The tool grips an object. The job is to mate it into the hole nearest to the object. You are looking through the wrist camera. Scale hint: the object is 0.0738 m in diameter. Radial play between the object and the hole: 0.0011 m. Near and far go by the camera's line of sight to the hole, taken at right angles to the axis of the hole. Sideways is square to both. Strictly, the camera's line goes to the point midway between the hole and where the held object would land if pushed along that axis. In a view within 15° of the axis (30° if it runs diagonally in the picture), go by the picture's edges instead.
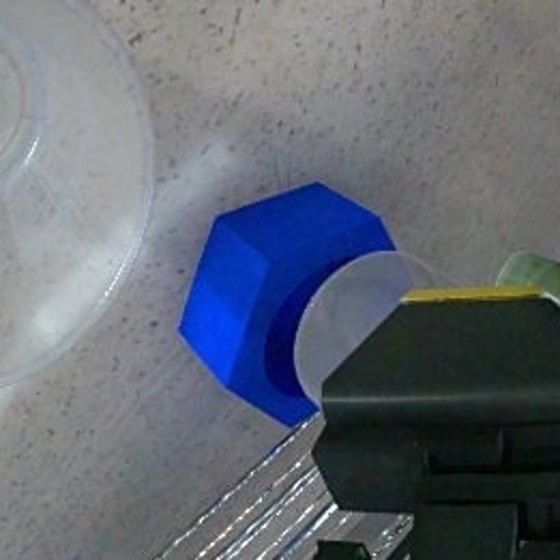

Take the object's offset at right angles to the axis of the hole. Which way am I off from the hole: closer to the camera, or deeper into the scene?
Closer to the camera.

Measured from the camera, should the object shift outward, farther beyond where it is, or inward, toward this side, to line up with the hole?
Outward

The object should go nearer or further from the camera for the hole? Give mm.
Further, 16 mm.

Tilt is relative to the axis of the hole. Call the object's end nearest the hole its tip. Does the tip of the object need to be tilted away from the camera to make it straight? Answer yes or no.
no

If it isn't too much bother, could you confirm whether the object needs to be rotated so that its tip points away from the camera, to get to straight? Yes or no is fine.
No

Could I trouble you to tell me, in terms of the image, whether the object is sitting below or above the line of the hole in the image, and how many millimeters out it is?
Above, 10 mm

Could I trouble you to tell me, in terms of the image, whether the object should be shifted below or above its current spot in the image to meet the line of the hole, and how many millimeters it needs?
Below, 10 mm

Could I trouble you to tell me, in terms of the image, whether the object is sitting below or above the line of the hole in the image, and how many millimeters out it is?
Above, 10 mm
